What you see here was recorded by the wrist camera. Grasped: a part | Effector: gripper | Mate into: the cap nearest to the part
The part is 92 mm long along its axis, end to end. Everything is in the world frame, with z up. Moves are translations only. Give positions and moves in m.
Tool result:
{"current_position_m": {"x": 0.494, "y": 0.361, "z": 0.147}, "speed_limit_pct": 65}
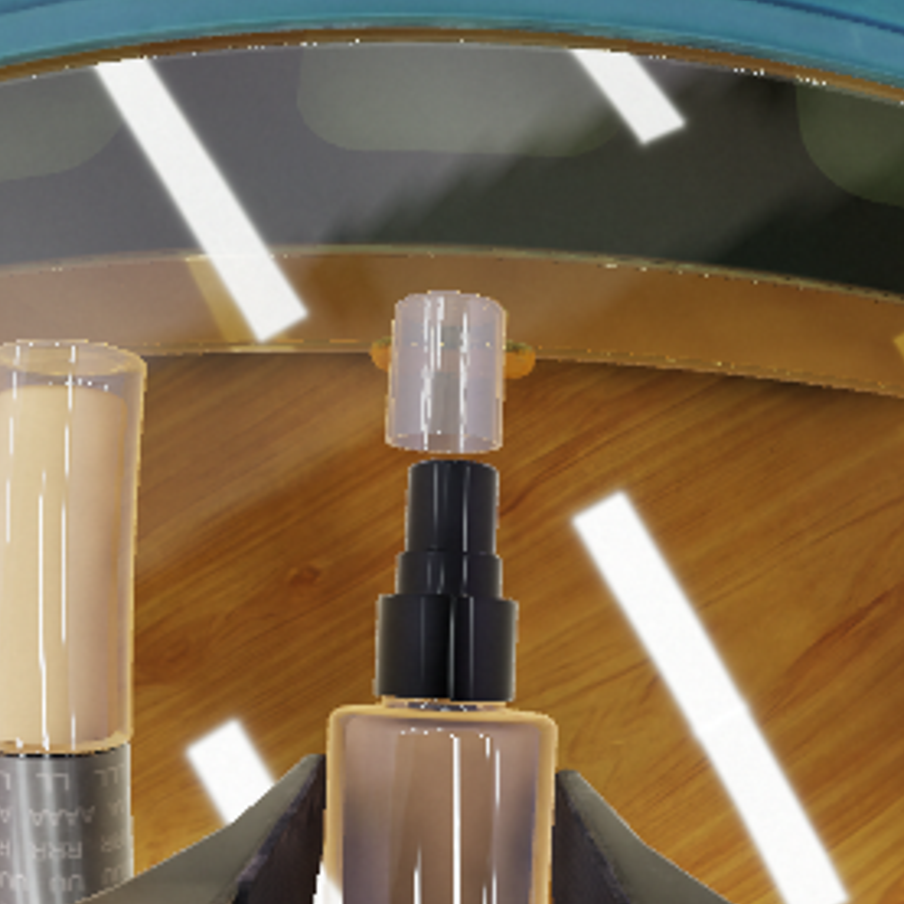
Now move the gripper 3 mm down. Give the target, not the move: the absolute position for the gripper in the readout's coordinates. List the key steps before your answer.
Now at {"x": 0.494, "y": 0.361, "z": 0.147}
Move by {"x": 0.000, "y": 0.000, "z": -0.003}
x: 0.494 + 0.000 = 0.494
y: 0.361 + 0.000 = 0.361
z: 0.147 - 0.003 = 0.144
=> {"x": 0.494, "y": 0.361, "z": 0.144}

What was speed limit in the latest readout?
65%
